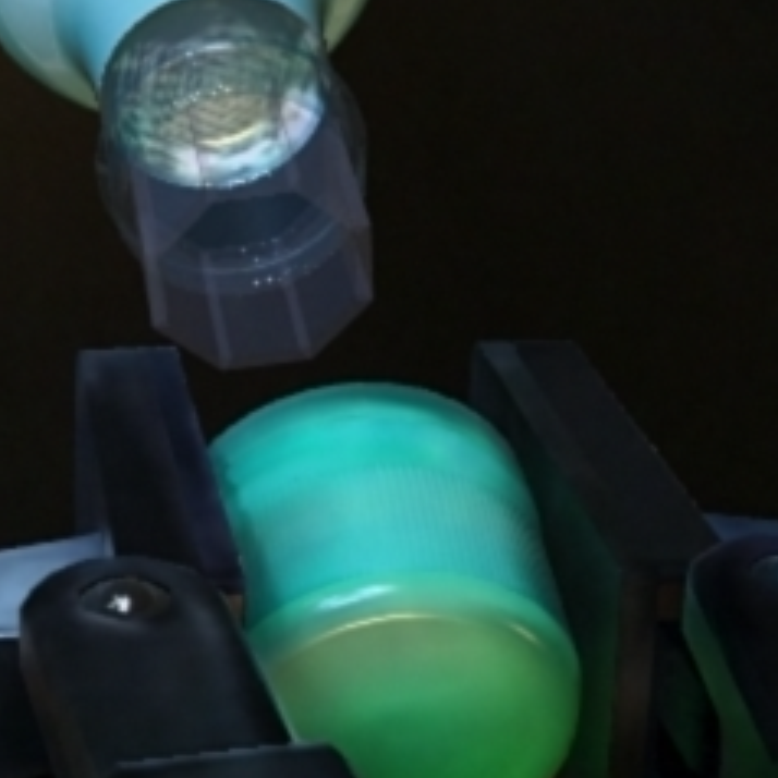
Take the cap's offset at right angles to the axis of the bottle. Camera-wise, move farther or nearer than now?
Farther
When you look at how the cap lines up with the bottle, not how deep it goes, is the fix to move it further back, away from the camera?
Yes
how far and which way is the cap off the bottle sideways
1.9 mm right
